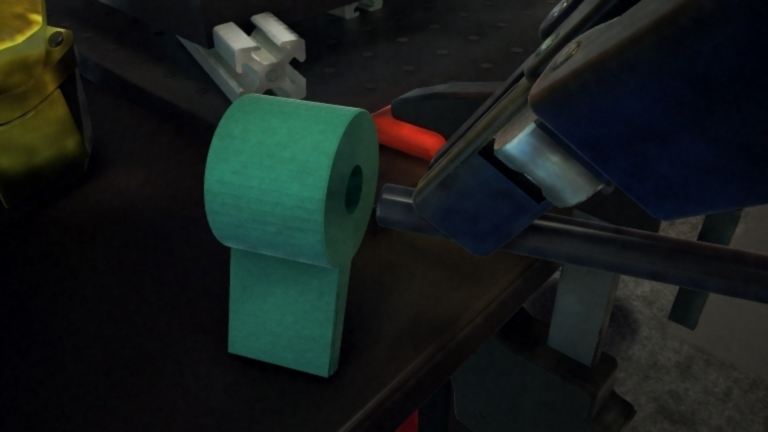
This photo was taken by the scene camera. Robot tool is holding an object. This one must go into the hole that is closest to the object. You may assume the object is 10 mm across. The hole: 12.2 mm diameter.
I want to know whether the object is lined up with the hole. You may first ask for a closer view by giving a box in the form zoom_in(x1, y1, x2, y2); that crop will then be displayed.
zoom_in(320, 140, 450, 270)
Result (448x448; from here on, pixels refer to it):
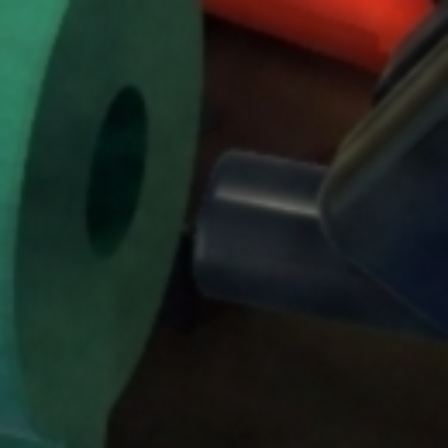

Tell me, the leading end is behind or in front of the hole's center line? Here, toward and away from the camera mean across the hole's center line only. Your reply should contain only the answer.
in front
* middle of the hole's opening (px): (118, 172)
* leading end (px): (214, 221)
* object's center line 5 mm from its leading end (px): (286, 235)
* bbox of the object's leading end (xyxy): [191, 149, 236, 294]
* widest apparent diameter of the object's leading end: 149 px
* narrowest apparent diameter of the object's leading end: 35 px
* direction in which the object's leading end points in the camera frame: [-0.95, -0.19, 0.23]
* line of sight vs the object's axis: 76°
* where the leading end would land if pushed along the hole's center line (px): (106, 202)
